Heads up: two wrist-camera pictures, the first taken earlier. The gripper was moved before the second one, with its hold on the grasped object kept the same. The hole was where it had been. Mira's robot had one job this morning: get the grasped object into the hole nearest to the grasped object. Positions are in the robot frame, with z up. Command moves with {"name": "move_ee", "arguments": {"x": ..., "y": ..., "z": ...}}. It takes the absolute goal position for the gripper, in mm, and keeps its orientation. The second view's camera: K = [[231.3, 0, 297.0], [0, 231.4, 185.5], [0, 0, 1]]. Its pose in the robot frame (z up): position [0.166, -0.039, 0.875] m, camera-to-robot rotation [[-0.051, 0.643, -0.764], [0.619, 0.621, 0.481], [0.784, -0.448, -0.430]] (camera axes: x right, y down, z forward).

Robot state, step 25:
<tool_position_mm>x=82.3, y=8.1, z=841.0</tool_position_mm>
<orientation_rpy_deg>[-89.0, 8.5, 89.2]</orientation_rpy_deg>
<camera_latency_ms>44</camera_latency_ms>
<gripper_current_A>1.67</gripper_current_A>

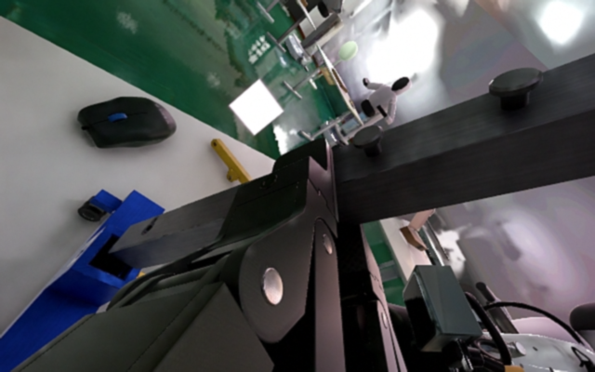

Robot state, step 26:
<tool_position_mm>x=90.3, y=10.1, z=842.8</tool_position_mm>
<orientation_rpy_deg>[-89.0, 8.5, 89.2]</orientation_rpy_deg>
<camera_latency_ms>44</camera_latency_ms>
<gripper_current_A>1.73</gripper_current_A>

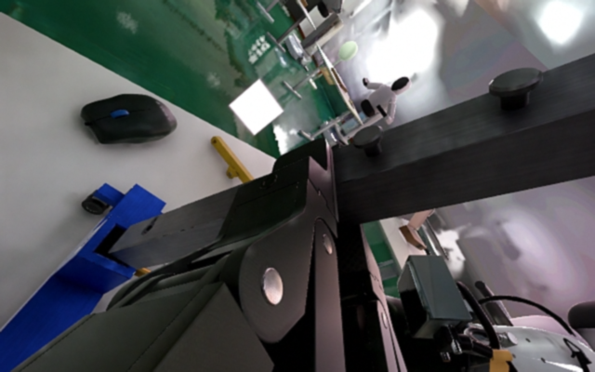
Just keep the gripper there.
{"name": "move_ee", "arguments": {"x": 90.3, "y": 10.1, "z": 842.8}}
